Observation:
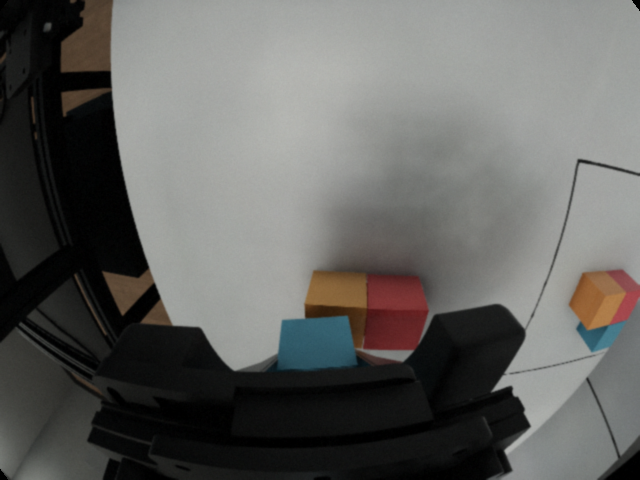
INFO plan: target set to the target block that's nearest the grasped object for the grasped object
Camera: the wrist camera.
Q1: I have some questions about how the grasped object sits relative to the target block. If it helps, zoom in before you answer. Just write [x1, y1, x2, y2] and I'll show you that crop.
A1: [220, 240, 410, 430]
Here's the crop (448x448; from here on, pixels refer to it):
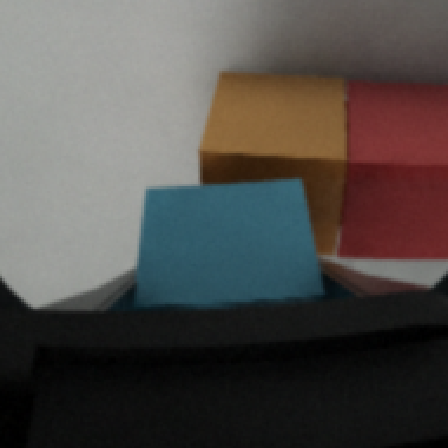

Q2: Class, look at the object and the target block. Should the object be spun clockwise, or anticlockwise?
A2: clockwise

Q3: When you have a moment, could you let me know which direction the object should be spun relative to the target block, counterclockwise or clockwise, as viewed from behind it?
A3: Clockwise

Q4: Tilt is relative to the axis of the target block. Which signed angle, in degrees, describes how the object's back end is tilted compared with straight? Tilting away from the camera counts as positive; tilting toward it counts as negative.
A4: -5.0°
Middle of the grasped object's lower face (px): (228, 239)
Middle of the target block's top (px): (270, 208)
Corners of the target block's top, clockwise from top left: (197, 149), (348, 159), (335, 257), (204, 247)
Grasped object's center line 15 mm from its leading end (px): (229, 279)
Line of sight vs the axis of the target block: 45.5 deg
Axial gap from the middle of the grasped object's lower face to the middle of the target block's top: 13.1 mm
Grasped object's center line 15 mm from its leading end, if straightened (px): (220, 281)
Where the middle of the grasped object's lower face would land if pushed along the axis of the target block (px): (234, 205)
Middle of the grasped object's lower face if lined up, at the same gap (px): (266, 241)
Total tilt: 10.4 deg
